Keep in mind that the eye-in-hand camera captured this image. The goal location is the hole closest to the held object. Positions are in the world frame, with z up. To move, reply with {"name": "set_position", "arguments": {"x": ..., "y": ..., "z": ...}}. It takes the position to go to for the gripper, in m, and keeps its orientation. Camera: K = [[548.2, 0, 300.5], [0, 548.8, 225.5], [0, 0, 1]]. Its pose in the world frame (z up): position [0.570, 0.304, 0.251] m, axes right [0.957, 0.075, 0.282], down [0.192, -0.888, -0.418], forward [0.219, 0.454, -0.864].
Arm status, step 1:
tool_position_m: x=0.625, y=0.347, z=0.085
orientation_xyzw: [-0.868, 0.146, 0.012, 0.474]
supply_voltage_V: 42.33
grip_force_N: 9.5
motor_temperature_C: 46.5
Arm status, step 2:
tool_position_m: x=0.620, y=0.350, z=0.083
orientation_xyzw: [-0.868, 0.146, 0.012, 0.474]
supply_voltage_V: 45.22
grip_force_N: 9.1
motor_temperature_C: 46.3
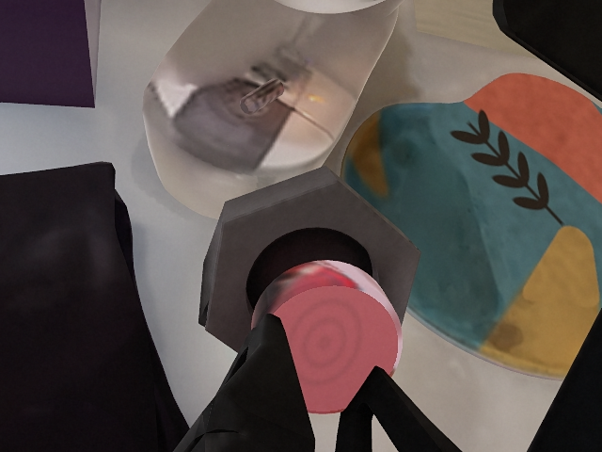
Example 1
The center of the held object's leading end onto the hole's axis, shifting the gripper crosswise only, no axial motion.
{"name": "set_position", "arguments": {"x": 0.617, "y": 0.354, "z": 0.087}}
